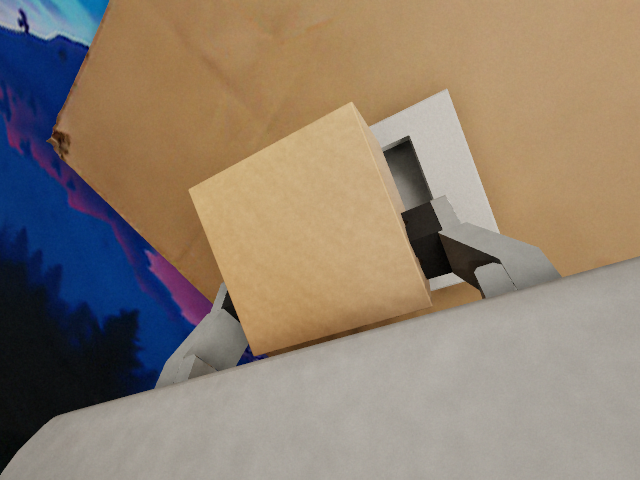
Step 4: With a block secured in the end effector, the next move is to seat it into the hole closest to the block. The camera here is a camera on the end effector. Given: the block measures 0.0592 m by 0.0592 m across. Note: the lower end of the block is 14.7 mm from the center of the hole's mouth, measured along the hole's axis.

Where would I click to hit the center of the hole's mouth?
[372, 217]
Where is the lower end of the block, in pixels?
[343, 226]
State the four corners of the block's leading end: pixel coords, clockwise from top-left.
[269, 194], [378, 141], [427, 264], [312, 301]
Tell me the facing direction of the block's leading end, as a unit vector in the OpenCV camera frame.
[0.30, -0.12, 0.95]
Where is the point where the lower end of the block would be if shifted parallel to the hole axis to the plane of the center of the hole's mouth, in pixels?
[348, 222]
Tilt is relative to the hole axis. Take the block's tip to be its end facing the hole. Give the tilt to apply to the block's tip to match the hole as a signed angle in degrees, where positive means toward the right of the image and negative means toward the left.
-2.1°
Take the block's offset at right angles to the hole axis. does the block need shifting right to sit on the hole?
yes
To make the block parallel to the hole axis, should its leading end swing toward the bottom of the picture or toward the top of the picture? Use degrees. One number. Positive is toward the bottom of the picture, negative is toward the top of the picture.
-5.0
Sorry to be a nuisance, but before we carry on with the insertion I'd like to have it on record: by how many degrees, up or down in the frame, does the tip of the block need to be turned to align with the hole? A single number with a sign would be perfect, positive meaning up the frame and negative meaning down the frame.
+5.0°
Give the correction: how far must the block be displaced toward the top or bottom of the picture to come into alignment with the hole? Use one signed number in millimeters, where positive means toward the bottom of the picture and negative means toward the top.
-3.0 mm
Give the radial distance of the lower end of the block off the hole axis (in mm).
12.8 mm
